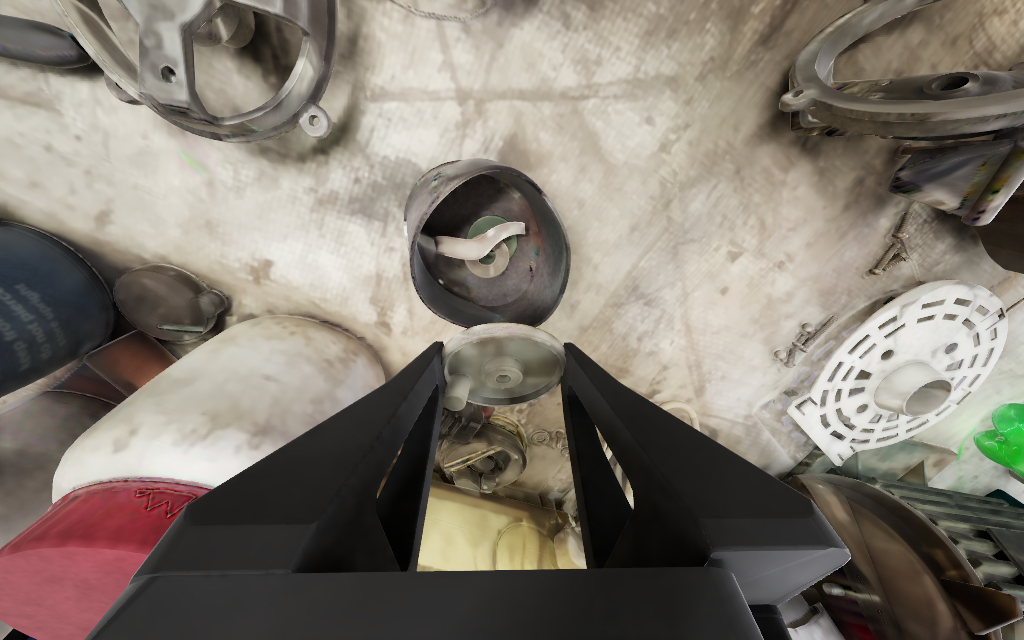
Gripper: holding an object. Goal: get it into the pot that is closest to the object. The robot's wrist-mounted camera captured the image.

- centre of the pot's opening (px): (495,262)
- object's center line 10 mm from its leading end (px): (504,385)
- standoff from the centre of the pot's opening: 0.0401 m
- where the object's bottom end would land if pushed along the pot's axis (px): (499,311)
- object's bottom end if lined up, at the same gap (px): (498,301)
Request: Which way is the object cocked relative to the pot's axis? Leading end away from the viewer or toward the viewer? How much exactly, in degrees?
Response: 18° toward
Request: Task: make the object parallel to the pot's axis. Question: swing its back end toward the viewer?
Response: yes
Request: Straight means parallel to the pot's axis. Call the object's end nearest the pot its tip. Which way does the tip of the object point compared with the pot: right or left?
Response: Right
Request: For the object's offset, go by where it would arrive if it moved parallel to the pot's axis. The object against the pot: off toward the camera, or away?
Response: away
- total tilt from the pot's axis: 18°
